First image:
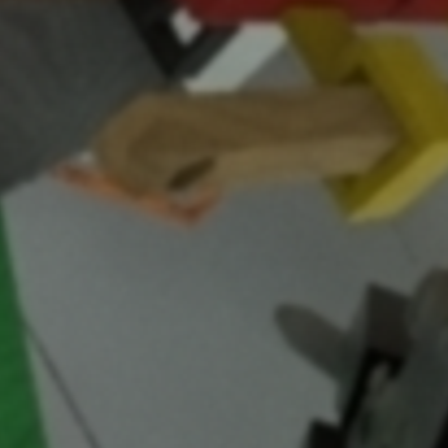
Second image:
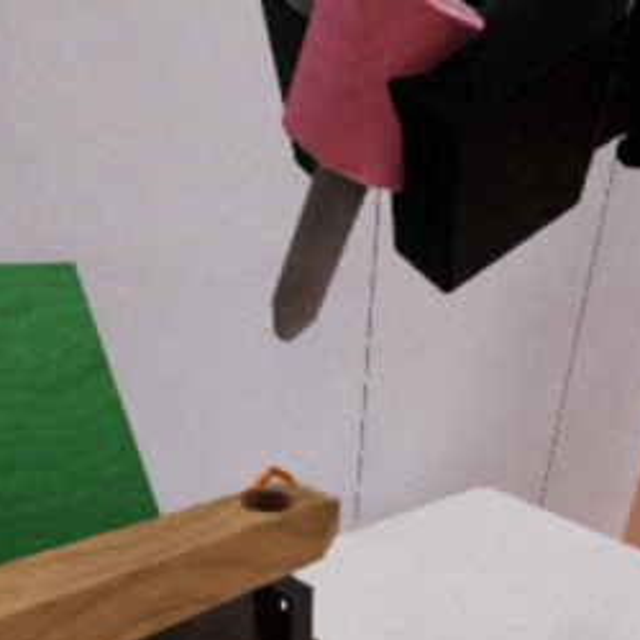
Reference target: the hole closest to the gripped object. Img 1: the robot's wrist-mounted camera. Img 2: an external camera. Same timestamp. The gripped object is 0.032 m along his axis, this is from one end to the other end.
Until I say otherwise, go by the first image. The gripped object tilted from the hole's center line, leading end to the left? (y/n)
yes

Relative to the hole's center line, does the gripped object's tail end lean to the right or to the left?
right

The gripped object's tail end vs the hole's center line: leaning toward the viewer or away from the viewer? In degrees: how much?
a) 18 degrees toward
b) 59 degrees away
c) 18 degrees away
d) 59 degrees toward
a

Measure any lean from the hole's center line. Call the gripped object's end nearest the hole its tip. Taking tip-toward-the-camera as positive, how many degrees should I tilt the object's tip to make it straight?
18 degrees

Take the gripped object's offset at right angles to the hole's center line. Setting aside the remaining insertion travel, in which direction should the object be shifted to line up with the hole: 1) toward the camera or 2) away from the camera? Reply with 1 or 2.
2

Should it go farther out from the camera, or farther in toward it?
Farther out from the camera, 2 mm.
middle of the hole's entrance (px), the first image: (191,174)
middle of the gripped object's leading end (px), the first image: (278,310)
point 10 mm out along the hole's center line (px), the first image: (234,243)
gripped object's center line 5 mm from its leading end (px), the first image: (309,333)
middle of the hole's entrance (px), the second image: (267,501)
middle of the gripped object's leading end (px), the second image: (283,337)
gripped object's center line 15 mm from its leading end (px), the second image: (333,201)
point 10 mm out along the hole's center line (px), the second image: (266,424)
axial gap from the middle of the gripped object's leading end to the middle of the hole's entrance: 20 mm
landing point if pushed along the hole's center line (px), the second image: (283,502)
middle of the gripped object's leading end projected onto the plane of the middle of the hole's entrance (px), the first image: (191,167)
